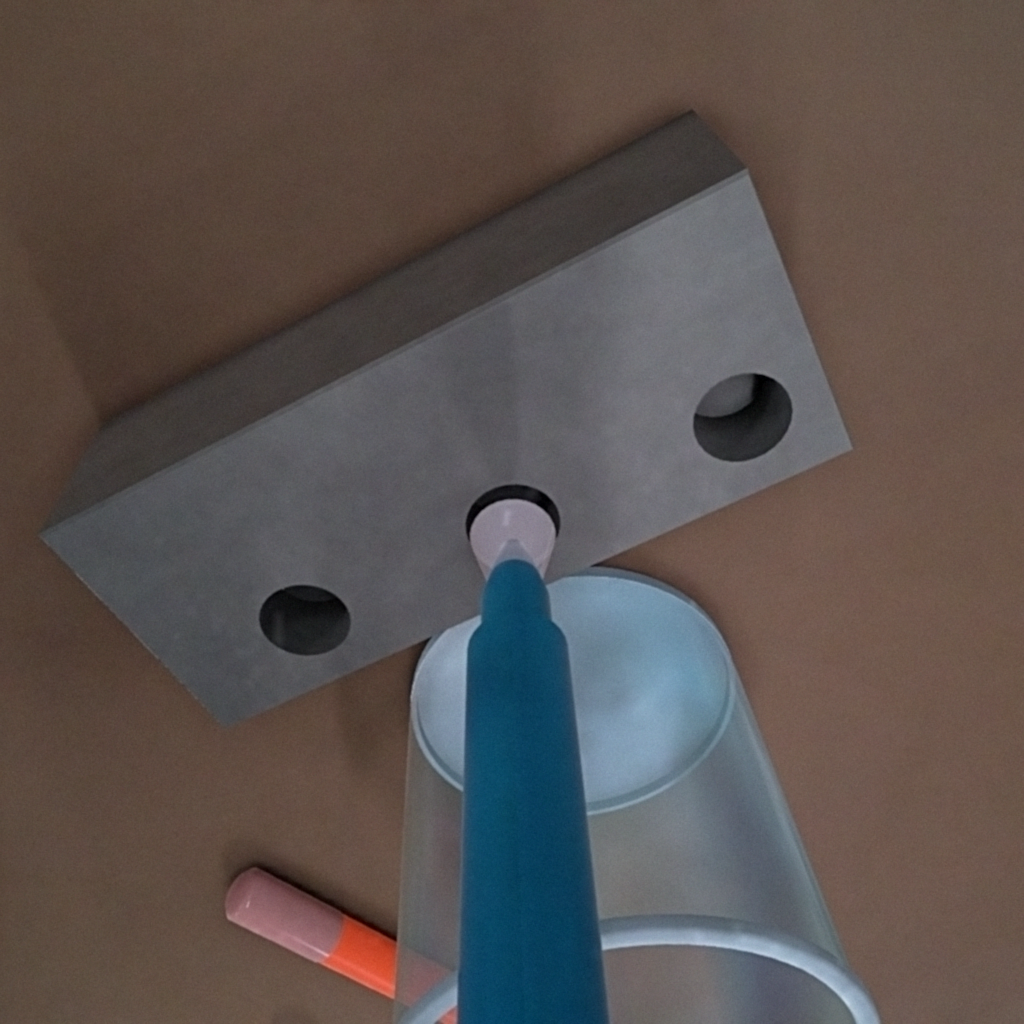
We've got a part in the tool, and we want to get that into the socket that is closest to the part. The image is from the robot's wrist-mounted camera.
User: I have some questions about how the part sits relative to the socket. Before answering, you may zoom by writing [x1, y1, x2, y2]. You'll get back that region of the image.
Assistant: [320, 430, 690, 800]
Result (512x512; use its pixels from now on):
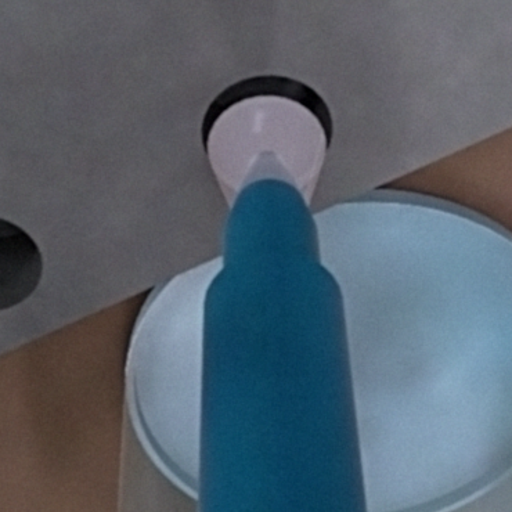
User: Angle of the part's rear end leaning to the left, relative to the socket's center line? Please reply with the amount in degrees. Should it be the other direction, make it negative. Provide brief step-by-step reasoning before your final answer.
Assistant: Leading end at (266, 139)
50 mm back along its center line: (277, 402)
If it were straight, that would be at (296, 424)
The difference has a component of 16.4 px to the left
At about 10.19 px/mm, that's 16.4 / 10.19 = 1.6 mm
Its rear end leans asin(1.6 / 50) = 2° that way, so its leading end points to the right
Final answer: 2
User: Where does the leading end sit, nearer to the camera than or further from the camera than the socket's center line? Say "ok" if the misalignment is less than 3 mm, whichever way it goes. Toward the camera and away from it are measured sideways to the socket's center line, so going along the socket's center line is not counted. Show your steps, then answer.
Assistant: Leading end at (266, 139), socket at (267, 131)
Gap along the axis ≈ 2.2 mm
Pushed straight in, it lands at (265, 130)
Its miss has a component of 1.4 px nearer to the camera
Scale that way ≈ 6.41 px/mm
Offset = 1.4 / 6.41 = 0.2 mm
Final answer: ok
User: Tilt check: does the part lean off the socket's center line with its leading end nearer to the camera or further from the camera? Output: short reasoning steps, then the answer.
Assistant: Leading end at (266, 139)
50 mm back along its center line: (277, 402)
If it were straight, that would be at (296, 424)
The difference has a component of 23.1 px nearer to the camera
At about 7.34 px/mm, that's 23.1 / 7.34 = 3.1 mm
Its rear end leans asin(3.1 / 50) = 4° that way, so its leading end points further from the camera
Final answer: Further
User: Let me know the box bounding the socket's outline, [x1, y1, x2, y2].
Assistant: [201, 75, 332, 184]
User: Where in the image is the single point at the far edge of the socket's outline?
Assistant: (272, 184)
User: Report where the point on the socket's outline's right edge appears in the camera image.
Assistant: (333, 124)
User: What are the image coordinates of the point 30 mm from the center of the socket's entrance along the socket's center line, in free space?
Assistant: (283, 280)
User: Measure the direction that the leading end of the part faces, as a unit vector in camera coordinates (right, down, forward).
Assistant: [-0.02, -0.50, 0.87]
